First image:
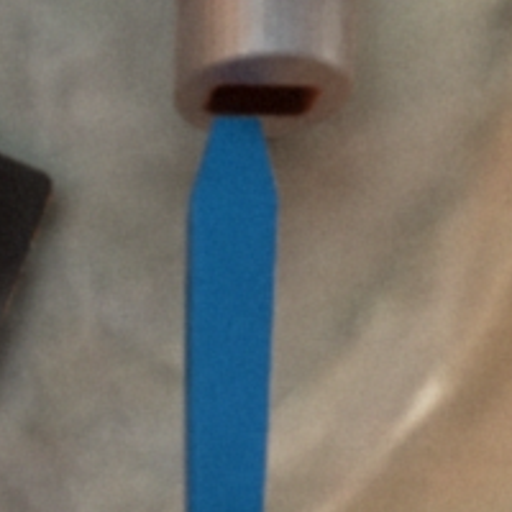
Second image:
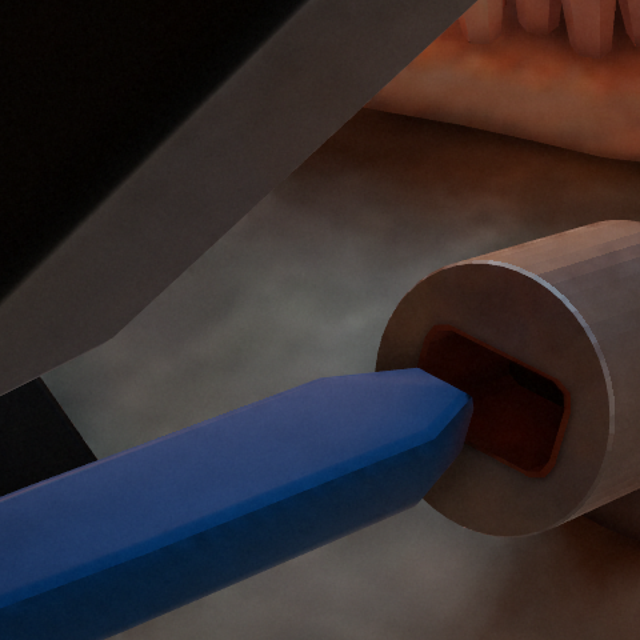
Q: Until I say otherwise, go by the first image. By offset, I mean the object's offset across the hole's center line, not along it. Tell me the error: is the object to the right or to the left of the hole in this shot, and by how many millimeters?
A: To the left, 4.6 millimeters
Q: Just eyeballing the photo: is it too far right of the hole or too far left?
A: It's too far left.
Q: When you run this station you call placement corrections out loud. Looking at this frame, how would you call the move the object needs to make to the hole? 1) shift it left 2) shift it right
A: 2
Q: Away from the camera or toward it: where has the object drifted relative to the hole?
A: Away from it
